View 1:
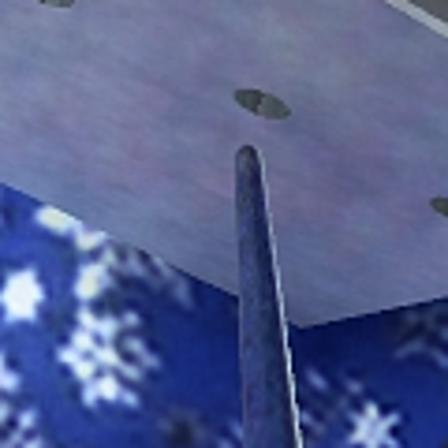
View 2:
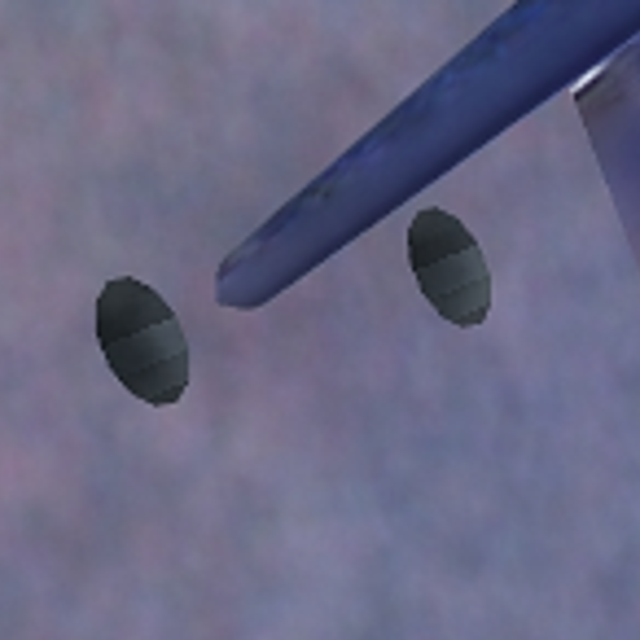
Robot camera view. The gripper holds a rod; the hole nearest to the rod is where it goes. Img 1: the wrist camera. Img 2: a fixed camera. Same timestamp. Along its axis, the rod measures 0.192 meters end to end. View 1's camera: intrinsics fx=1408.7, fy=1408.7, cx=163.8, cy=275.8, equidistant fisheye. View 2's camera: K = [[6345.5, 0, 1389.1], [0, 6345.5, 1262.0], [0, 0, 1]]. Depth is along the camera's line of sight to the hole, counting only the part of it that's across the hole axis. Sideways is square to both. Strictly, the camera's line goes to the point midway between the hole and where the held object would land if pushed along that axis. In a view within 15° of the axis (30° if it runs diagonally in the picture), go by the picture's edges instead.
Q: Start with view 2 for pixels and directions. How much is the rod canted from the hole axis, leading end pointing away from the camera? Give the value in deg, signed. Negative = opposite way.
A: -20
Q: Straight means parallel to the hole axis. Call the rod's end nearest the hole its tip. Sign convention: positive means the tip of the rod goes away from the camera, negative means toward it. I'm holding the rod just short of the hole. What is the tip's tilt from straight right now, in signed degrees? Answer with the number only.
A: -20
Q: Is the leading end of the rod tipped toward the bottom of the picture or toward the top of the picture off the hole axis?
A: down
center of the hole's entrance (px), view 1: (261, 104)
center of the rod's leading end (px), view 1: (246, 143)
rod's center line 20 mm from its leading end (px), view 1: (266, 364)
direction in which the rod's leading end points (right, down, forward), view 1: [-0.05, -0.91, 0.41]
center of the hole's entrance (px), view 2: (143, 341)
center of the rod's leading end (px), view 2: (216, 303)
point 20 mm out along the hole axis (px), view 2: (544, 165)
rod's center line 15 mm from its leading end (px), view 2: (518, 62)
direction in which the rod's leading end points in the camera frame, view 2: [-0.79, 0.57, 0.22]
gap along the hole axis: 4.0 mm
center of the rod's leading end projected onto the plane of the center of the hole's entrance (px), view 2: (139, 337)
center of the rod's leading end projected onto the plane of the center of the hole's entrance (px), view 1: (261, 102)
